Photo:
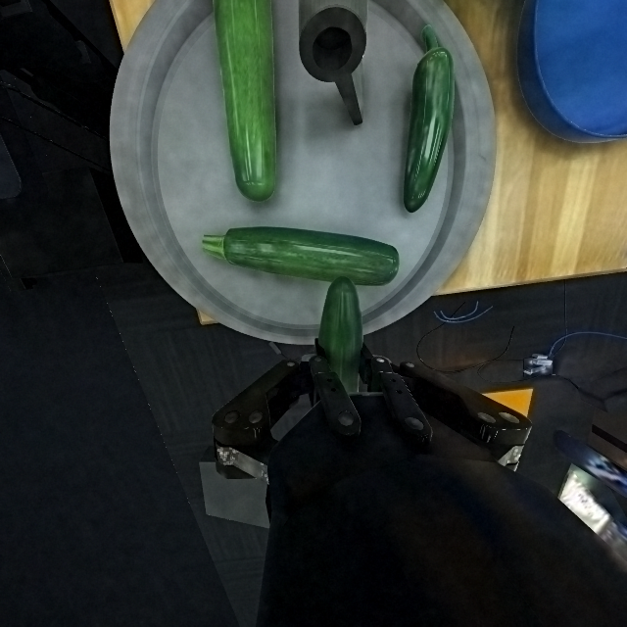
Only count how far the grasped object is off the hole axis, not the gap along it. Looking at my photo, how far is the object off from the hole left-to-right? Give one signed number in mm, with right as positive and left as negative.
+11.4 mm
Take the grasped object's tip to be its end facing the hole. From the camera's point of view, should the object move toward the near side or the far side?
Toward the near side.
